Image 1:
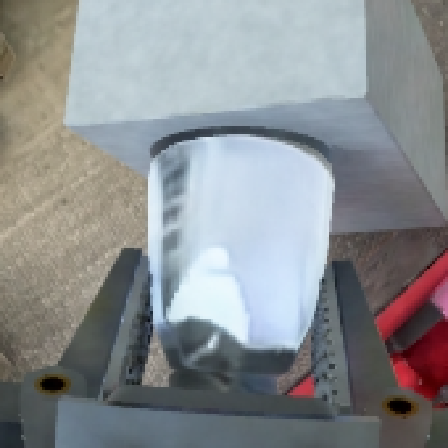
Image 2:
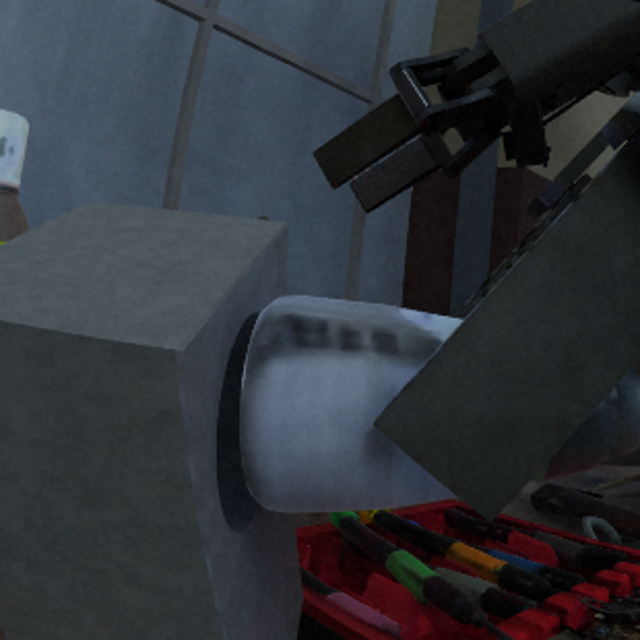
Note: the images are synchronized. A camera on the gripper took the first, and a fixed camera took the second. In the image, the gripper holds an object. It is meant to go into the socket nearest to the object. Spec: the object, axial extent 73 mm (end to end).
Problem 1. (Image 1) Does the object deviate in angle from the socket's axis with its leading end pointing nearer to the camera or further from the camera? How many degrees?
Further, 1°
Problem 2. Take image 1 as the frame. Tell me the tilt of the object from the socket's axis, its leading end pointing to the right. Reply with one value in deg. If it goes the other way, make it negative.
0
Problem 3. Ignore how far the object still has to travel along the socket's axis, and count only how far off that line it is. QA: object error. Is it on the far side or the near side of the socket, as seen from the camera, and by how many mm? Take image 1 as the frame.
Near side, 4.4 mm
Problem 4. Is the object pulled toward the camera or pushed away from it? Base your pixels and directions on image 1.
pulled
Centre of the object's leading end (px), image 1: (241, 161)
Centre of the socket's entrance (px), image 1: (240, 155)
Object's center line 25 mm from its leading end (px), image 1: (236, 265)
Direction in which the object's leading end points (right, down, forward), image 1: [0.06, -0.90, 0.43]
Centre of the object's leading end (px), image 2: (264, 400)
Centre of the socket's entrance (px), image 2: (248, 421)
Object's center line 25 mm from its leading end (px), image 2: (394, 411)
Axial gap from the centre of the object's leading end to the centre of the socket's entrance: 2.9 mm
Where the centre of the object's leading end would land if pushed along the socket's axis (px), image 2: (249, 398)
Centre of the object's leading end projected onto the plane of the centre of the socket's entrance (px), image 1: (241, 149)
